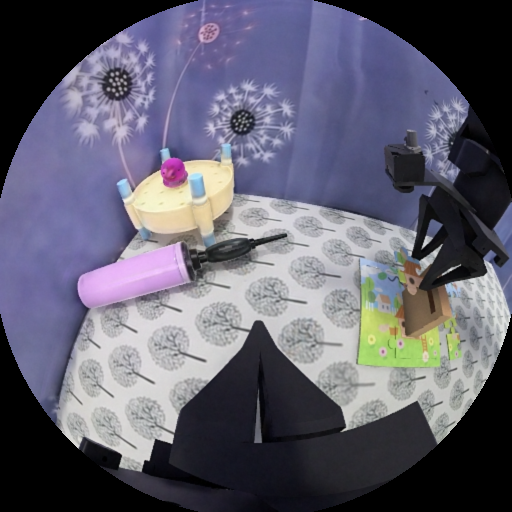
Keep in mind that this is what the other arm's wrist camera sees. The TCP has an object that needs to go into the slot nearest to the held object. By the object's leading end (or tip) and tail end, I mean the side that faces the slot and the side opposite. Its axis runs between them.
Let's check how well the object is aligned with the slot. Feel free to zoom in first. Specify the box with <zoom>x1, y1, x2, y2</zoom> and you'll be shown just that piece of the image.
<zoom>380, 220, 510, 350</zoom>
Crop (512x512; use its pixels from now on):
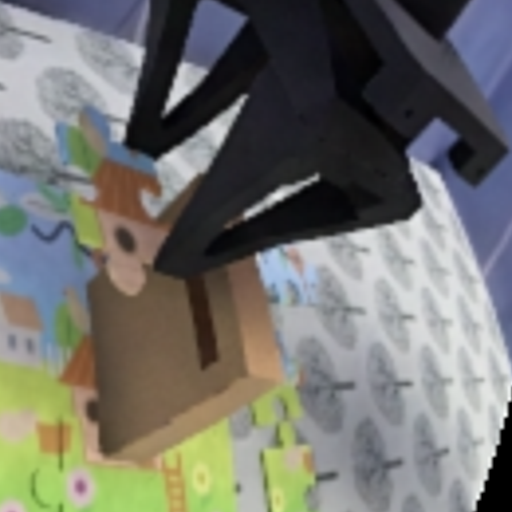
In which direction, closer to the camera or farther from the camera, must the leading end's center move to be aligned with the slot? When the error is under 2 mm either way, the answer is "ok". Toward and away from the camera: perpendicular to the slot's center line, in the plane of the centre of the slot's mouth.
Closer
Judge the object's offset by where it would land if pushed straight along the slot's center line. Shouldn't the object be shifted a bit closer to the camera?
Yes
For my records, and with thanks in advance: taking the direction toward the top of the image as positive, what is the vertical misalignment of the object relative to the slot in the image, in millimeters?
+19 mm
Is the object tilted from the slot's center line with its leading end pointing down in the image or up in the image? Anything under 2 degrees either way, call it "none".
none
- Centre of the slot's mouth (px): [196, 291]
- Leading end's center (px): [165, 211]
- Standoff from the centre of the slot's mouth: 10 mm
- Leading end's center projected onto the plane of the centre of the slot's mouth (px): [186, 218]
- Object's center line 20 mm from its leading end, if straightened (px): [121, 195]
